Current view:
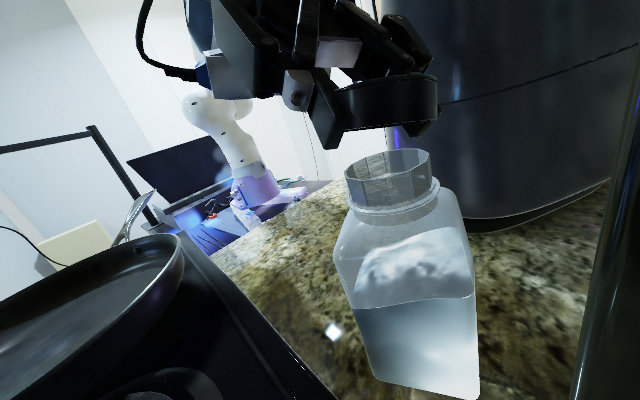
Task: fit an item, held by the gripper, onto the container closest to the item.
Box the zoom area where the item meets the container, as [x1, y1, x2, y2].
[300, 60, 470, 230]
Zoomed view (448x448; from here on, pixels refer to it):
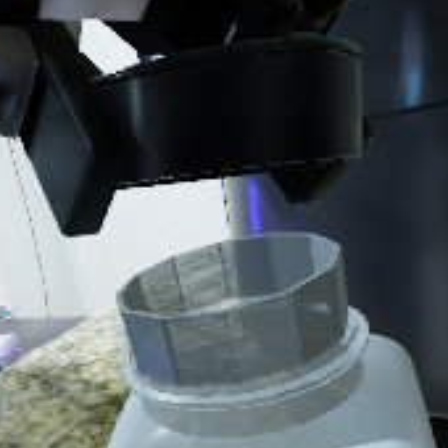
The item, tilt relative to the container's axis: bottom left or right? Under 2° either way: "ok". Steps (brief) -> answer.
Bottom at (211, 176)
10 mm back along its center line: (209, 125)
If it were straight, that would be at (202, 127)
The difference has a component of 7.7 px right
At about 5.22 px/mm, that's 7.7 / 5.22 = 1.5 mm
Its top leans asin(1.5 / 10) = 9° that way, so its bottom points left
So: left
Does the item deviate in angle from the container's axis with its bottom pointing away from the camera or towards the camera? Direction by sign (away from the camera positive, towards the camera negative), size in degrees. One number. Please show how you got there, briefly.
If it were straight, the item would be seen about 81° from end-on
It's seen about 91° from end-on
Its top leans 91 - 81 = 10° away from the camera, so its bottom points towards the camera
So: -10
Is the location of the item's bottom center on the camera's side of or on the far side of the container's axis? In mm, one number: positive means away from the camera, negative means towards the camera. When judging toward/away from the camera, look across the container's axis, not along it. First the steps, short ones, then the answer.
Bottom at (211, 176), container at (220, 271)
Gap along the axis ≈ 21.1 mm
Pushed straight on, it lands at (230, 272)
Its miss has a component of 3.3 px towards the camera
Scale that way ≈ 1.38 px/mm
Offset = 3.3 / 1.38 = 2.4 mm
So: -2.4
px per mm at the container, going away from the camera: 1.4
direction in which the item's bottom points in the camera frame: [0.11, 0.96, 0.25]
